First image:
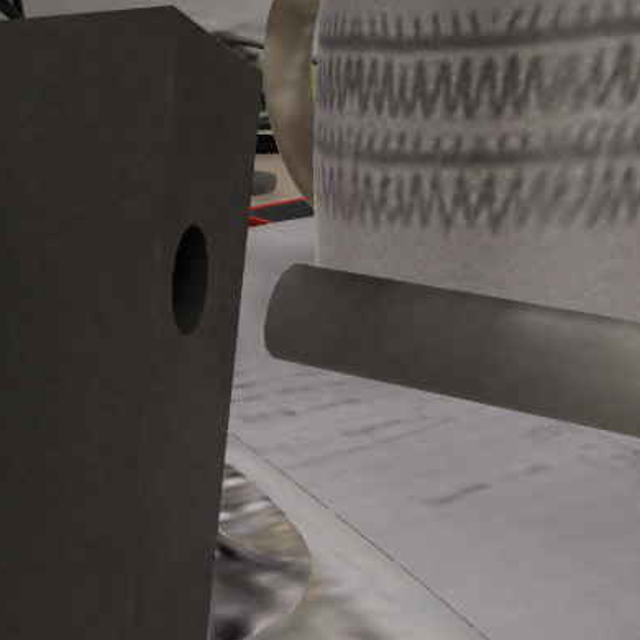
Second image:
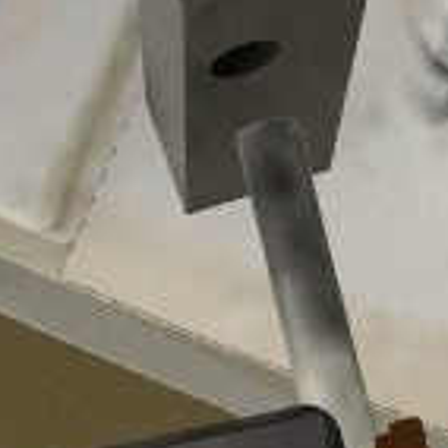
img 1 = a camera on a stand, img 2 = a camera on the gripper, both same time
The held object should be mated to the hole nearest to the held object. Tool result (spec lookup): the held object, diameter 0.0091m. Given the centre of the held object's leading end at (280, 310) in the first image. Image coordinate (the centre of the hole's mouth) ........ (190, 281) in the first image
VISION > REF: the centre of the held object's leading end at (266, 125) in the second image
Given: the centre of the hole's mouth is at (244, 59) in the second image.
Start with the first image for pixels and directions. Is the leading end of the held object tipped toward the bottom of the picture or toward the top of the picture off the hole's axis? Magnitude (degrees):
Up, 8°
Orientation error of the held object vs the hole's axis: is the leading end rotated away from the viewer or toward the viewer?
Away
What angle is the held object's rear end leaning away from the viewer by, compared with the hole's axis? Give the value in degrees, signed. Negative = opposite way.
-6
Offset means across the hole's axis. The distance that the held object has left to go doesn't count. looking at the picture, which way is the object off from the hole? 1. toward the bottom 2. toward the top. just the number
1
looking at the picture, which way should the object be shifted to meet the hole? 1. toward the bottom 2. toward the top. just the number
2
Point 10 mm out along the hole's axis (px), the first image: (288, 283)
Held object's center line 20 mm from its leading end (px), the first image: (488, 350)
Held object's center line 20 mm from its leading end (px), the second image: (299, 263)
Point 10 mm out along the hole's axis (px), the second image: (268, 122)
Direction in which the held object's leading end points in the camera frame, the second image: [-0.25, -0.90, 0.35]
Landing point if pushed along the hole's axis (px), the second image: (244, 66)
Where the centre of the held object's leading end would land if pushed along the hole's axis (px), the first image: (188, 306)
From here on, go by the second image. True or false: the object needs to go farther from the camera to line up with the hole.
False
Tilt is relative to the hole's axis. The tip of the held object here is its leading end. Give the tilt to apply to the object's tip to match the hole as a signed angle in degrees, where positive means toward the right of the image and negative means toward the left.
-7°
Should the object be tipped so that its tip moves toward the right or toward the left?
Its tip should move toward the left.
